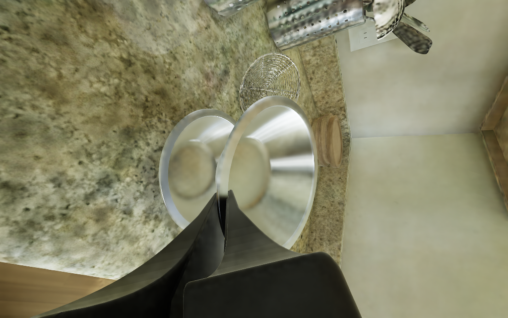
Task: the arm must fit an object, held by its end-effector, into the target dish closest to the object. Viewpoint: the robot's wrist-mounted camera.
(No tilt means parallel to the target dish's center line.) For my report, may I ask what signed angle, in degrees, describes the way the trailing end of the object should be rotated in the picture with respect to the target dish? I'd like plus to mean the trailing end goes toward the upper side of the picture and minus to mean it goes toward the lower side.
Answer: +5°
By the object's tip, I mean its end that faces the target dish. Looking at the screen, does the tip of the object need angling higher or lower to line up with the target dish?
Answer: Lower
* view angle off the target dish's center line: 46°
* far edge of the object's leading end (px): [266, 174]
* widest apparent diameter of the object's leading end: 73 px
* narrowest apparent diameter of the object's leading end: 50 px
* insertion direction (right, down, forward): [-0.83, 0.00, 0.56]
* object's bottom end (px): [244, 173]
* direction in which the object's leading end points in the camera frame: [-0.74, -0.07, 0.67]
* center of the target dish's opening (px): [219, 171]
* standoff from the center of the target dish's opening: 36.8 mm
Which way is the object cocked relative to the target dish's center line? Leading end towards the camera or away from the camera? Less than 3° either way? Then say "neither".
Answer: away
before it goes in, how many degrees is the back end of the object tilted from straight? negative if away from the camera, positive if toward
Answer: +8°
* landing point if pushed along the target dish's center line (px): [218, 172]
